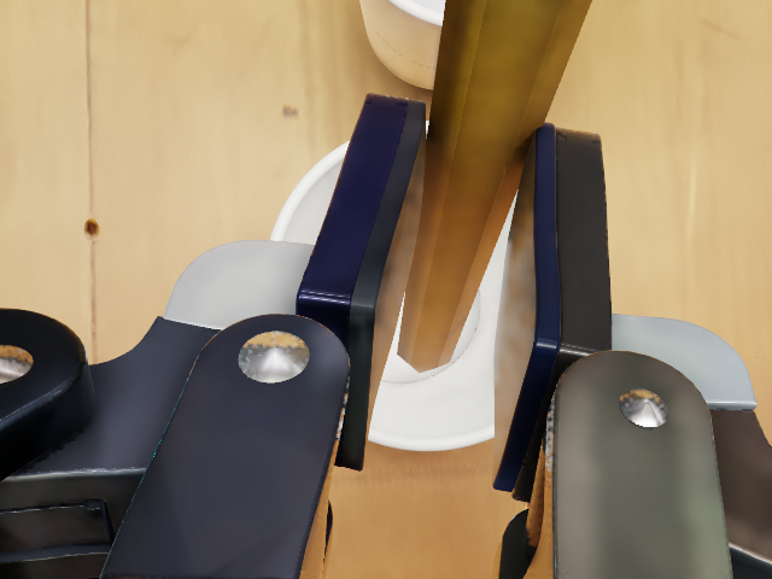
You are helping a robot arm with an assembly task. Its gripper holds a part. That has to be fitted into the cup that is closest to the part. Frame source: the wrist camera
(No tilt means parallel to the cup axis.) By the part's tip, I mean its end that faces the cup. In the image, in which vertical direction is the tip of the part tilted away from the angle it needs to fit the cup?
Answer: Down

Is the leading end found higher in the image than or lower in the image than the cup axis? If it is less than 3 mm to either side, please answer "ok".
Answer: Lower

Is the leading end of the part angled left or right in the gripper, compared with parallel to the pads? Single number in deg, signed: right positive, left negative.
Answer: -1

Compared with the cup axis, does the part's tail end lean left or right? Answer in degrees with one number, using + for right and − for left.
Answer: -2

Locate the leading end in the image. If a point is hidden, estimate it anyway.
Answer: (419, 372)

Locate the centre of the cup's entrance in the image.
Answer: (430, 285)

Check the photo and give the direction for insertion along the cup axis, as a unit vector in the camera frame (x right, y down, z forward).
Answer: [-0.06, 0.06, 1.00]

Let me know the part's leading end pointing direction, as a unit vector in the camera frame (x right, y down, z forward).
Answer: [-0.02, 0.29, 0.96]

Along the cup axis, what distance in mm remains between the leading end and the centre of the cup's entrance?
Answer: Unclear from nearly end-on: about 2 to 28 mm. A look from the side would settle it.

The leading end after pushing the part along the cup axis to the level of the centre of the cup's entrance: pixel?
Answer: (412, 370)
